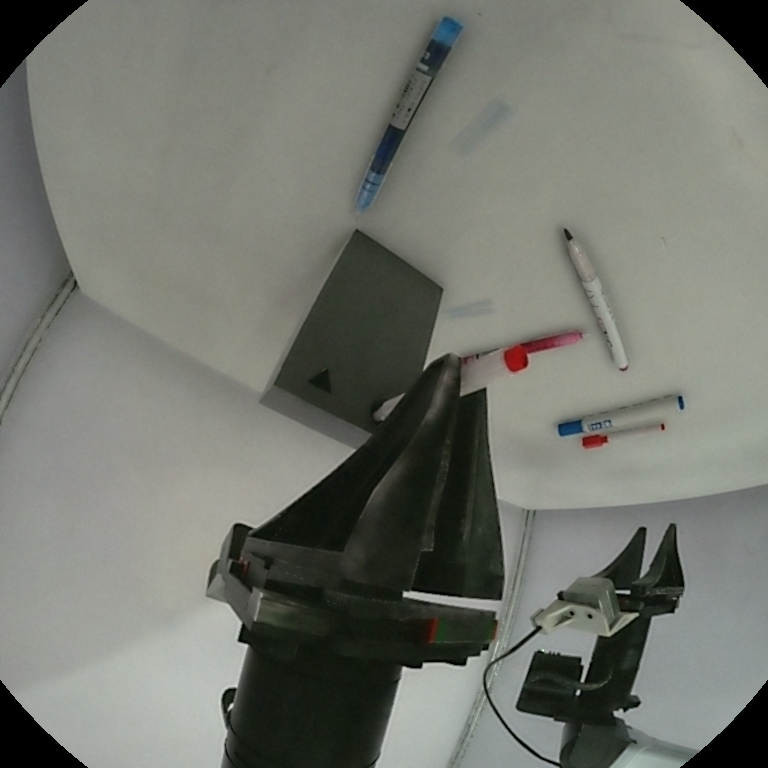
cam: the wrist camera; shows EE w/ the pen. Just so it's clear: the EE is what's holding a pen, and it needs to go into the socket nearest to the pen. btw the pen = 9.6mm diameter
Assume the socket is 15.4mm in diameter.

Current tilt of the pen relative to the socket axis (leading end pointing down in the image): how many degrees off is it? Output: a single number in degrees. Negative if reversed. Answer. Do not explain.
1

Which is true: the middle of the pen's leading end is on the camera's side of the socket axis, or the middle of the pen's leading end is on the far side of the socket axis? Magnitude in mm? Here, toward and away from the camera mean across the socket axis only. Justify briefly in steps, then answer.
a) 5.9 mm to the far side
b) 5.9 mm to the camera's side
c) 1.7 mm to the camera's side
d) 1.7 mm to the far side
Leading end at [375, 417], socket at [383, 413]
Gap along the axis ≈ 1.0 mm
Pushed straight in, it lands at [374, 417]
Its miss has a component of 10.1 px towards the camera
Scale that way ≈ 1.72 px/mm
Offset = 10.1 / 1.72 = 5.9 mm
So: b

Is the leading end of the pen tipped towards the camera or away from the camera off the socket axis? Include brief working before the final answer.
Leading end at [375, 417]
50 mm back along its center line: [447, 387]
If it were straight, that would be at [443, 392]
The difference has a component of 5.8 px away from the camera
At about 1.94 px/mm, that's 5.8 / 1.94 = 3.0 mm
Its back end leans asin(3.0 / 50) = 3° that way, so its leading end points towards the camera
So: Towards

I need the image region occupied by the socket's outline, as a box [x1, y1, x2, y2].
[370, 398, 397, 428]

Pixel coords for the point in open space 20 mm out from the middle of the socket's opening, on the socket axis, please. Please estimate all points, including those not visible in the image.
[406, 404]

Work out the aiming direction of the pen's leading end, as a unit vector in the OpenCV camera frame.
[-0.55, 0.29, 0.78]

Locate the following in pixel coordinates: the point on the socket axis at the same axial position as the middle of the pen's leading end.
[384, 412]
